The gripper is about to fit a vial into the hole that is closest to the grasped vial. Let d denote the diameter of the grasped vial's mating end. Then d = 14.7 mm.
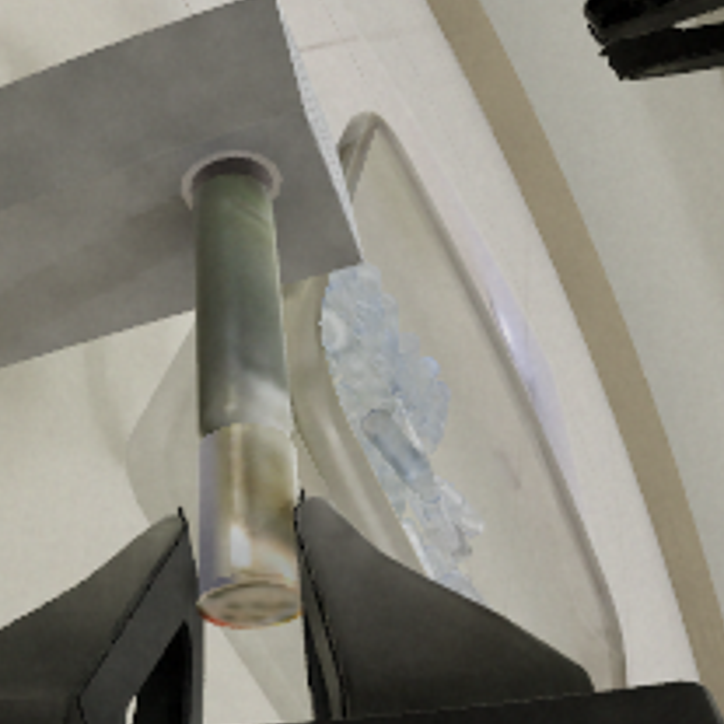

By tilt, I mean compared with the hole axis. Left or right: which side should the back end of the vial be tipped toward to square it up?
Right
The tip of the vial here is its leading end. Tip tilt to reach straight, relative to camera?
6° toward the camera.
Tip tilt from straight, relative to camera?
6° away from the camera.
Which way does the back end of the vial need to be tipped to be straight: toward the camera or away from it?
The back end needs to be tipped away from the camera.
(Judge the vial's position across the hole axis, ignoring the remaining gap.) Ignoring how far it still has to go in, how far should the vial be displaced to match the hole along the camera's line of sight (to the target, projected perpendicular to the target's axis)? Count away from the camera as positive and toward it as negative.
-2 mm
